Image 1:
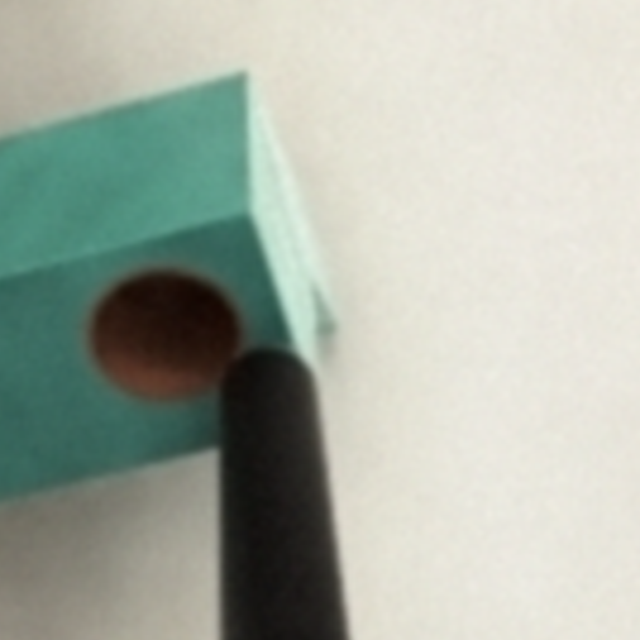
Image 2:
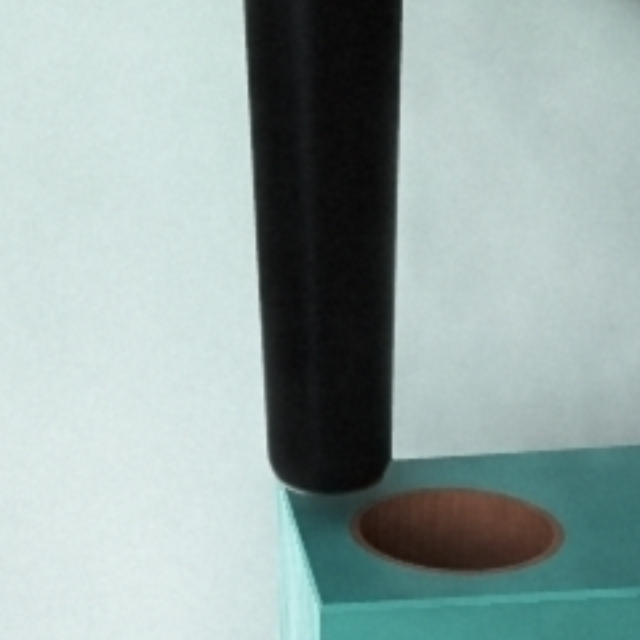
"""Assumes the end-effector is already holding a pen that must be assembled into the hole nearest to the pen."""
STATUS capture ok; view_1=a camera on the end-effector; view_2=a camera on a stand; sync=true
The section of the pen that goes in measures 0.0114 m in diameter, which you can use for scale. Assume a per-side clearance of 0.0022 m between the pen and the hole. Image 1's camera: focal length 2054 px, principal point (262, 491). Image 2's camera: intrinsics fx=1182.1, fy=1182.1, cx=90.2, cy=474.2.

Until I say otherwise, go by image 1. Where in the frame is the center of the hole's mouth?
(165, 336)

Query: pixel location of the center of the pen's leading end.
(267, 375)

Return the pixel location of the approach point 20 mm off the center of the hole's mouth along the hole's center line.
(162, 443)

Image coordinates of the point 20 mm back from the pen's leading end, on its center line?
(275, 487)

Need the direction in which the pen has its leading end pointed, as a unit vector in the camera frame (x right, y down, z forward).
[-0.04, -0.62, 0.79]

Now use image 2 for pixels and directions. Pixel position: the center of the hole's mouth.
(454, 527)

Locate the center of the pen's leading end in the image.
(329, 485)

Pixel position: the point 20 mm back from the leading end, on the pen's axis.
(325, 268)

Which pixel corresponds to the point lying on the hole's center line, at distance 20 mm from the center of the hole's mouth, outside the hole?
(463, 298)

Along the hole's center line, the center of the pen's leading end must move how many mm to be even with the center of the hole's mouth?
1.5 mm

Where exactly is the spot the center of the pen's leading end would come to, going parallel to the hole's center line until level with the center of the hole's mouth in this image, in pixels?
(329, 500)

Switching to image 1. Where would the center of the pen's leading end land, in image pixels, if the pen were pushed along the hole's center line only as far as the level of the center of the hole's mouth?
(267, 367)

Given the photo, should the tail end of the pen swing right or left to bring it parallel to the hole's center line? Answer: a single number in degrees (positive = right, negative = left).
-1

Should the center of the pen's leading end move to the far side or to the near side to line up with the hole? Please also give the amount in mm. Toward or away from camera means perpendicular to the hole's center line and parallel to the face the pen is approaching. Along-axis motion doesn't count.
4.2 mm to the near side

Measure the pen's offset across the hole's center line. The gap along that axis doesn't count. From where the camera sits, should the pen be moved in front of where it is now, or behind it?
in front
